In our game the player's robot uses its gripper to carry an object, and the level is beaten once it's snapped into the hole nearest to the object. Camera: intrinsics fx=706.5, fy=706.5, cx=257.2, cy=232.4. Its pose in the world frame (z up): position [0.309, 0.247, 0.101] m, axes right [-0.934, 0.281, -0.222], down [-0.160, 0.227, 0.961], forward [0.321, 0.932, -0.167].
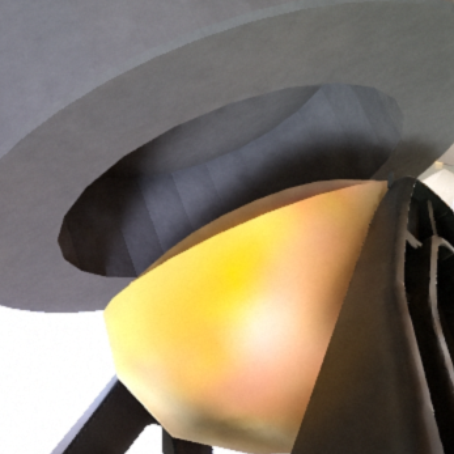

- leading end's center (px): (250, 241)
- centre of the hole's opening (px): (238, 196)
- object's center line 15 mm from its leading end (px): (282, 310)
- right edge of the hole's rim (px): (404, 127)
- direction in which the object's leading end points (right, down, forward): [-0.41, -0.87, 0.26]
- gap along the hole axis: 5.8 mm
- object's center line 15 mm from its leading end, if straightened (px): (279, 311)
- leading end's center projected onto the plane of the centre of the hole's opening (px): (240, 215)
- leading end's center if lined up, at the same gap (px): (249, 223)

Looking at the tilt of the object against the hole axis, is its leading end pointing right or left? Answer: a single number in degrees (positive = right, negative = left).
-2

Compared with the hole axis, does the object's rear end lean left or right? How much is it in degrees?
2 degrees right

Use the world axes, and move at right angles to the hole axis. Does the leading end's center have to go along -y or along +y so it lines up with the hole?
-y

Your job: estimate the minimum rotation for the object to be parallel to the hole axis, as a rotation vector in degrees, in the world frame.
[3, 1, 2]

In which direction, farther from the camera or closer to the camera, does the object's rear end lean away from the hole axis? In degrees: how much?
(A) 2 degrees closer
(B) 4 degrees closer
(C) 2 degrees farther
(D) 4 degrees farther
D

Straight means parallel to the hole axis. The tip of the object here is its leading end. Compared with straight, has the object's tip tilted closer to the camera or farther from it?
Closer to the camera.

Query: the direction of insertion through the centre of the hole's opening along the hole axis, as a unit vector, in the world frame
[0.59, 0.00, -0.81]

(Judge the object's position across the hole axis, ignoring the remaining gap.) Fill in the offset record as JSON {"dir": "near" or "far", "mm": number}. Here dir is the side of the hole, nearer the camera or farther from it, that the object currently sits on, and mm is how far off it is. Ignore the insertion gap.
{"dir": "far", "mm": 9.9}

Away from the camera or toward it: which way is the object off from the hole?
away

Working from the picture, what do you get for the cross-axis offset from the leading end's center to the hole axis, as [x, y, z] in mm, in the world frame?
[-2.4, -9.5, -1.7]
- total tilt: 4 degrees
